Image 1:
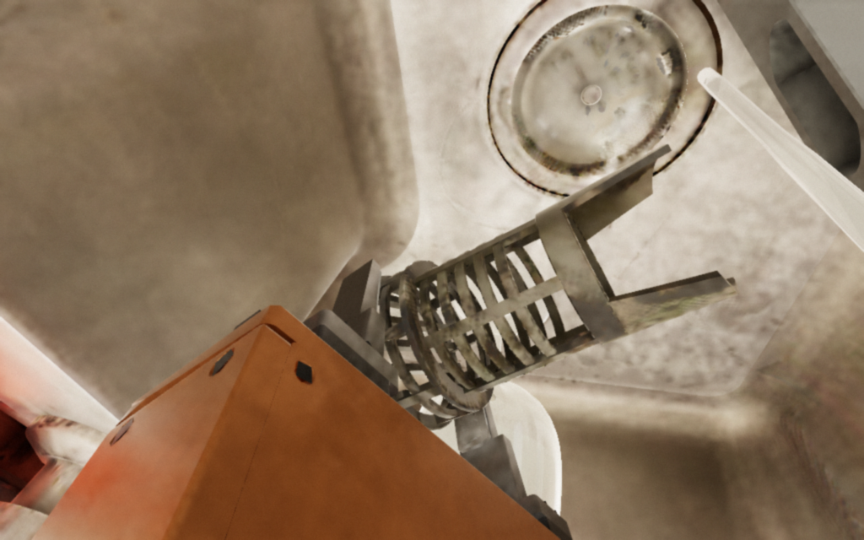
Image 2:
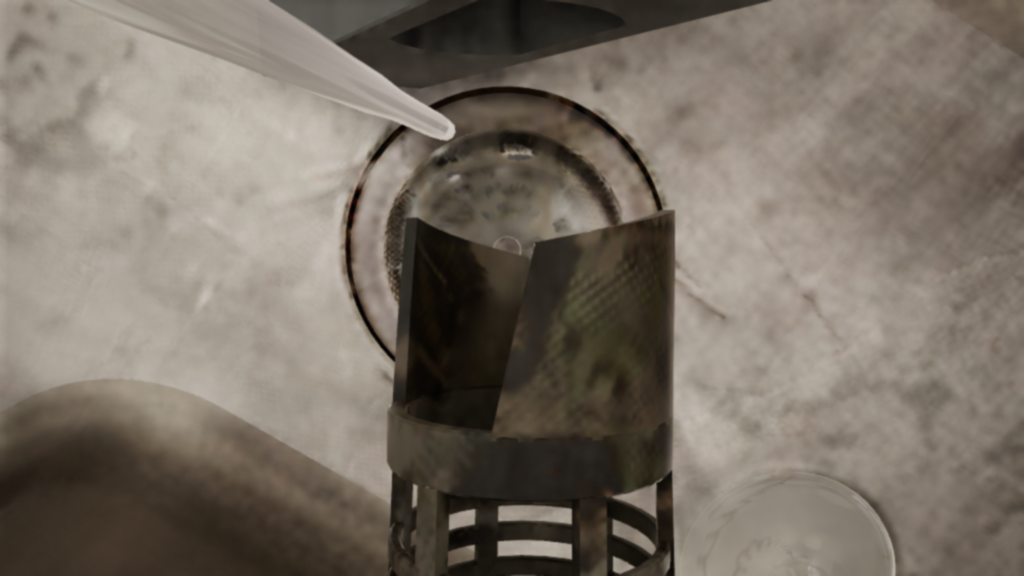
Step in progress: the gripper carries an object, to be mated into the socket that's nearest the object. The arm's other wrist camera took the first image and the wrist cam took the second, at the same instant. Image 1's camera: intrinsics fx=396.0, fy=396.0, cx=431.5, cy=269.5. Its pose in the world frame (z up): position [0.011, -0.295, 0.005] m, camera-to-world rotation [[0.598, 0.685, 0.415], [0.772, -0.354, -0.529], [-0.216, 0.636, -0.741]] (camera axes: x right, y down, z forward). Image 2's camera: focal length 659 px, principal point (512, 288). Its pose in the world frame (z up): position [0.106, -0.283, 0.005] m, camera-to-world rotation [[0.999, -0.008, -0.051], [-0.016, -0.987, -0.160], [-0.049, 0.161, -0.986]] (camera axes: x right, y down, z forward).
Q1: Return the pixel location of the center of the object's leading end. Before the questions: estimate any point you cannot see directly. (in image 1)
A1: (703, 215)
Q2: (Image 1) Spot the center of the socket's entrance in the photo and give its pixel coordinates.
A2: (809, 100)
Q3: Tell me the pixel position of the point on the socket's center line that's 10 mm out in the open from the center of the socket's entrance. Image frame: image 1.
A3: (770, 118)
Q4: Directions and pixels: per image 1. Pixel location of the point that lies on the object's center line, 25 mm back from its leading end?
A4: (625, 251)
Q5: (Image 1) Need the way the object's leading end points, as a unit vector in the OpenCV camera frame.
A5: [0.81, -0.44, -0.40]
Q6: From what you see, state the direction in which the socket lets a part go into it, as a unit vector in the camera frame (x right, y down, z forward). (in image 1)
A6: [0.77, -0.35, -0.53]
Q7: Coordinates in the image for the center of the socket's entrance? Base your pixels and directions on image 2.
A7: (503, 32)
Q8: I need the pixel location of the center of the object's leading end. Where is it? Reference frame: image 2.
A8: (531, 213)
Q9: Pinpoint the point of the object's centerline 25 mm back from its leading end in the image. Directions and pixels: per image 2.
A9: (530, 347)
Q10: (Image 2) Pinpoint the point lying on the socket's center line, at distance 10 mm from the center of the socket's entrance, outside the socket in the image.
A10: (504, 79)
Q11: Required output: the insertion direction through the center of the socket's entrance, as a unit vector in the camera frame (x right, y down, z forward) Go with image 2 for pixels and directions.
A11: [-0.02, -0.99, -0.16]
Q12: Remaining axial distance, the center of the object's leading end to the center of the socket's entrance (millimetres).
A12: 38.5 mm
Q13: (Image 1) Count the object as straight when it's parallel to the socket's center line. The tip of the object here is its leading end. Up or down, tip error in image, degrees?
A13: Up 4°
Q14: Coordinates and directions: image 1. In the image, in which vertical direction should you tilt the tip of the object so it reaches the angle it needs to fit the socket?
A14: Down
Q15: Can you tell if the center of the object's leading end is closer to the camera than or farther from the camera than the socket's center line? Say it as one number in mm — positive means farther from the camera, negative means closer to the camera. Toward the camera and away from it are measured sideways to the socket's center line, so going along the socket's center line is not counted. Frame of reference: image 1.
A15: -20.4
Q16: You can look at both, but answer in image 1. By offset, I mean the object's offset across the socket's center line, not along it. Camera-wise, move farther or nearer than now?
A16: Farther
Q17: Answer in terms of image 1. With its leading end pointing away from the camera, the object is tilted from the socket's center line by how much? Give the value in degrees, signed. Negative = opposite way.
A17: 8
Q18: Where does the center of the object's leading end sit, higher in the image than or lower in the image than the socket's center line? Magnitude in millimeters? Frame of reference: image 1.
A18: 20.7 mm lower
